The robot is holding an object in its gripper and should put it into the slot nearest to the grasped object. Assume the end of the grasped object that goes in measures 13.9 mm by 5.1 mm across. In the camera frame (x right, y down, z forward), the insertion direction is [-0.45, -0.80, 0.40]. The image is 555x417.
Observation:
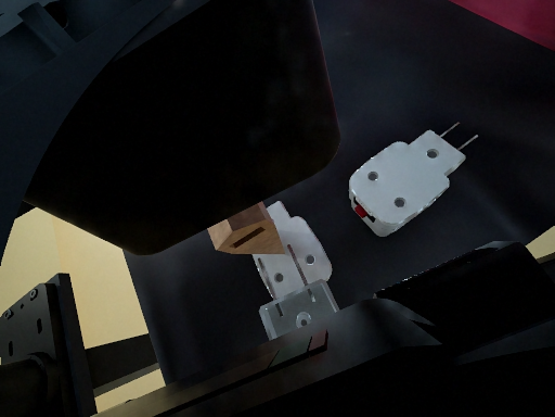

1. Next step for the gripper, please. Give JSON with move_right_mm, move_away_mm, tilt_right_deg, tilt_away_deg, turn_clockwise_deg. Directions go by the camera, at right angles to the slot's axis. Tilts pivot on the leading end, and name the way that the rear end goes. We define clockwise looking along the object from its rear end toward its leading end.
{"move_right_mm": -6.9, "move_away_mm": -5.2, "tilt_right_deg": 4, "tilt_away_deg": -4, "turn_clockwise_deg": -10}
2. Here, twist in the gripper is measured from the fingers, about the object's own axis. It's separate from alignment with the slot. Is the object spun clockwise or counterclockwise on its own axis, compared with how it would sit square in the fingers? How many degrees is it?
9 degrees clockwise
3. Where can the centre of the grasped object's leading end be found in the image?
(274, 252)
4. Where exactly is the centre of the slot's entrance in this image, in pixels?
(247, 237)
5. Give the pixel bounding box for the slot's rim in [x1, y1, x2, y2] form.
[228, 226, 265, 248]
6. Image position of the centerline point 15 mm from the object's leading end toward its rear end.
(289, 288)
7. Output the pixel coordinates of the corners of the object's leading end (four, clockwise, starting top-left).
(257, 258), (289, 243), (290, 245), (259, 260)
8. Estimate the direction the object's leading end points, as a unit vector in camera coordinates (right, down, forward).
[-0.39, -0.86, 0.34]
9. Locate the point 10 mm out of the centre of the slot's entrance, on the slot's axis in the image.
(258, 260)
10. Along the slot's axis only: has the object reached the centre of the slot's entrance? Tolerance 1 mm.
No
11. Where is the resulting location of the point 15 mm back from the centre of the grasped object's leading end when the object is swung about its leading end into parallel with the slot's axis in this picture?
(292, 287)
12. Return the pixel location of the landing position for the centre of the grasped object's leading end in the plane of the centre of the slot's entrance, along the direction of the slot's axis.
(265, 234)
